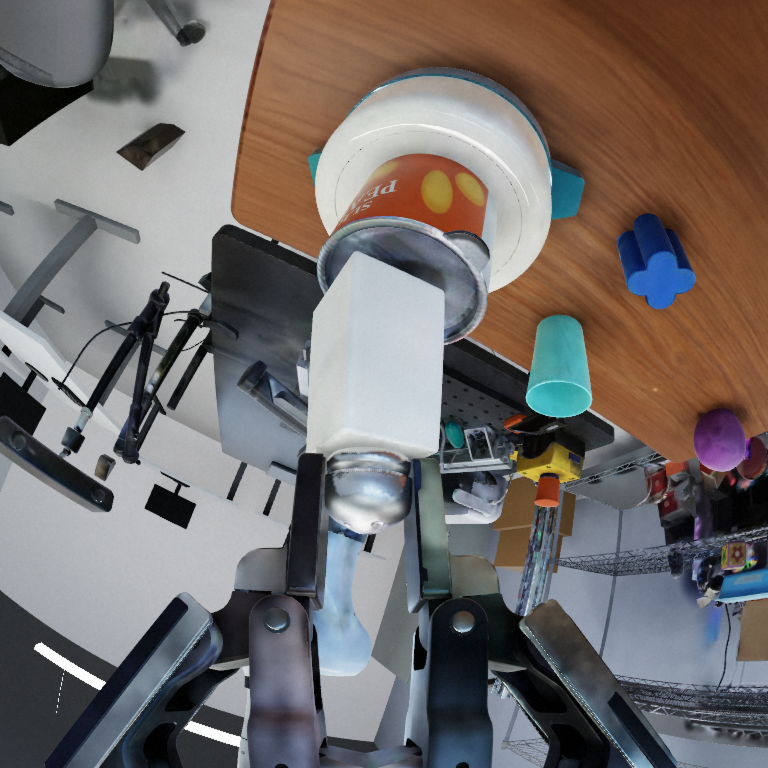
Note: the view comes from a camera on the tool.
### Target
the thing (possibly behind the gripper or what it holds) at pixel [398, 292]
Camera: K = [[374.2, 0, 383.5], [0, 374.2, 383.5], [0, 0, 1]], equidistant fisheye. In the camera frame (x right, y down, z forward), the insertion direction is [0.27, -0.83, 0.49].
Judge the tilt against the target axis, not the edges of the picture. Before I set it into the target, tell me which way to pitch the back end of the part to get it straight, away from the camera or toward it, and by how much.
Away from the camera by 4°
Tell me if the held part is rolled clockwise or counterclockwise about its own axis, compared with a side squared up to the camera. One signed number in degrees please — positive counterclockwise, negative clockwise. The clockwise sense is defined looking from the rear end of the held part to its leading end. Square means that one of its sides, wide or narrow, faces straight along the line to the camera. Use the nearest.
-28
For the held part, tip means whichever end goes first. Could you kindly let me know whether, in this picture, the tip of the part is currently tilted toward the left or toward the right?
The tip is tilted toward the left.
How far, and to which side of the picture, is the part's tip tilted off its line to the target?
14° to the left
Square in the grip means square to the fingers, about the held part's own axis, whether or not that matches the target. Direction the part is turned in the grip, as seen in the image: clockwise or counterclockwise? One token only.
clockwise
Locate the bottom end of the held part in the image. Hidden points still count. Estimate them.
[376, 300]
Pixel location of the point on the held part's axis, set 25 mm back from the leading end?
[373, 357]
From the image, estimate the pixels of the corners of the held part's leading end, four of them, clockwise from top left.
[354, 247], [445, 289], [393, 340], [312, 311]
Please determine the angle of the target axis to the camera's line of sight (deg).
47
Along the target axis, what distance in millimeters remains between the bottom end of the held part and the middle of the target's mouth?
6.4 mm
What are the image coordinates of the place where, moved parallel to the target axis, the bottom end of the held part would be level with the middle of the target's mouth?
[381, 288]
